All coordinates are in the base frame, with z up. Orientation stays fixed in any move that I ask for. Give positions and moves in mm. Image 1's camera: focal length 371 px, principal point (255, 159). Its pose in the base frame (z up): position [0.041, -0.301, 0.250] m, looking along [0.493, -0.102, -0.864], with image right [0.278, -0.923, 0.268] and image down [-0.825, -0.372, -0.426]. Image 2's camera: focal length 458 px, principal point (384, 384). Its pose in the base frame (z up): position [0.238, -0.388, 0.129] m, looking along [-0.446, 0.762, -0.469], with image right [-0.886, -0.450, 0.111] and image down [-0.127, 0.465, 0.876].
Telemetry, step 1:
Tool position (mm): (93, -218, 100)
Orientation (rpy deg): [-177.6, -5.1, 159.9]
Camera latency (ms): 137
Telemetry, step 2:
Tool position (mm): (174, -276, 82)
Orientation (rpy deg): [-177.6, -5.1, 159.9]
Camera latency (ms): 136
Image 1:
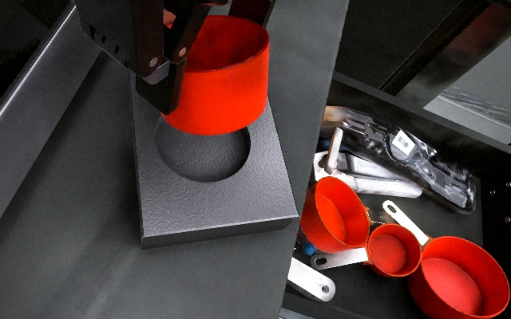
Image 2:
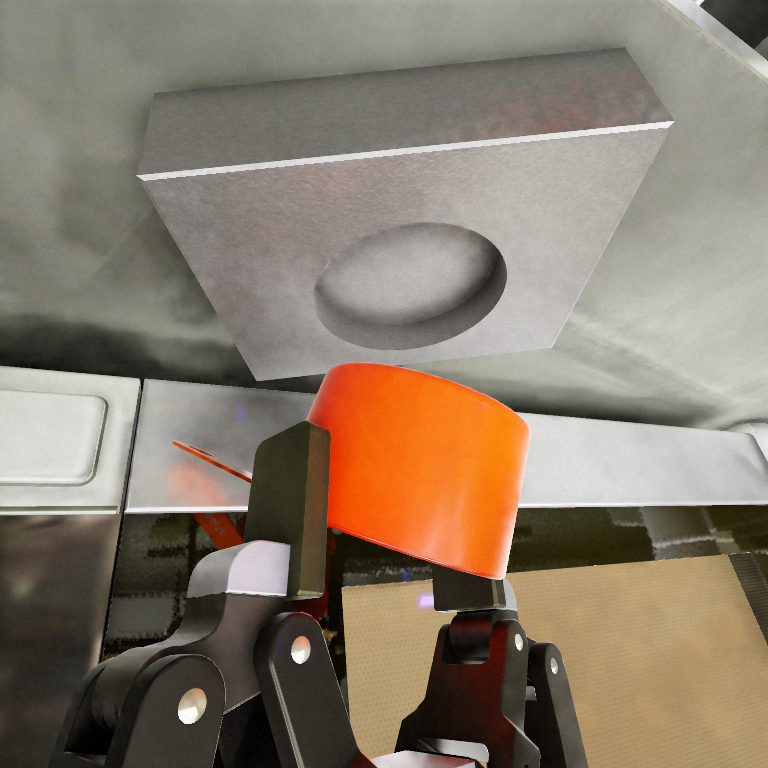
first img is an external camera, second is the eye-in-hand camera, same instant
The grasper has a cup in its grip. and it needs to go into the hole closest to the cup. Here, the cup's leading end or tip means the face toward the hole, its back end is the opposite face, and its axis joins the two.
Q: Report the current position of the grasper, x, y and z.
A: (174, -276, 82)

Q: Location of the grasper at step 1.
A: (93, -218, 100)

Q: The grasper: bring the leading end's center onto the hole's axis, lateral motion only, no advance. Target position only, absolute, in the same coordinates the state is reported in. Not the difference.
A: (173, -276, 82)

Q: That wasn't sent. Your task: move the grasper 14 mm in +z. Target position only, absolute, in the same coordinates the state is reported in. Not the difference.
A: (174, -276, 96)
